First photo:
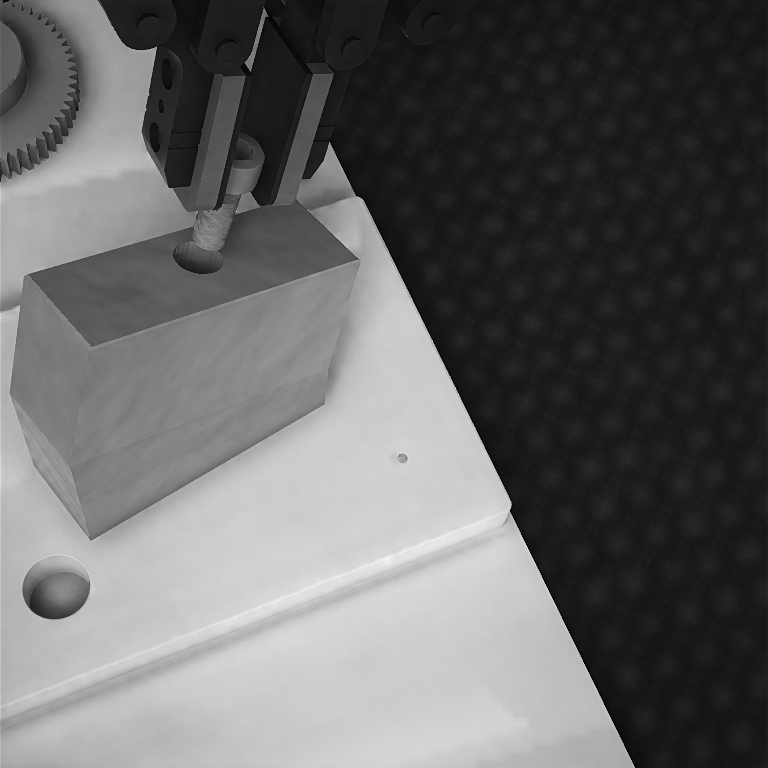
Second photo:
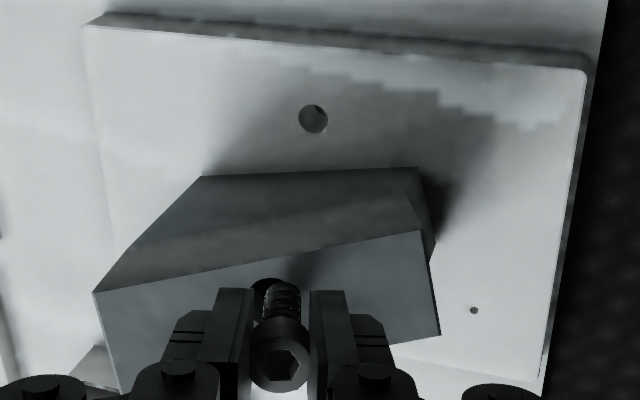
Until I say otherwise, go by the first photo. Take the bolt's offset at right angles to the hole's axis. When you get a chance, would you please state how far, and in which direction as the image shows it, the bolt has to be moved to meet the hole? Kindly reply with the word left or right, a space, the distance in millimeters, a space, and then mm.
left 1.2 mm
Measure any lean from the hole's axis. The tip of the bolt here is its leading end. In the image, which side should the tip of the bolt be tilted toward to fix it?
Right
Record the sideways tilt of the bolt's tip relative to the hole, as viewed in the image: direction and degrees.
Left, 4°
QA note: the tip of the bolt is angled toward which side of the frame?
Left
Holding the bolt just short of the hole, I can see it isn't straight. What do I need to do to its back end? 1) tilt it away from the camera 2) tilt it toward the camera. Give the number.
1
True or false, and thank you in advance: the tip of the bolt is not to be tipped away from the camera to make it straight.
True
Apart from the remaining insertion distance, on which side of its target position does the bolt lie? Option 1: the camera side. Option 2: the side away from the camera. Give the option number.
2
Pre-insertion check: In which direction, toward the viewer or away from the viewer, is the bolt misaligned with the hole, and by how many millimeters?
Away from the viewer, 3.6 mm
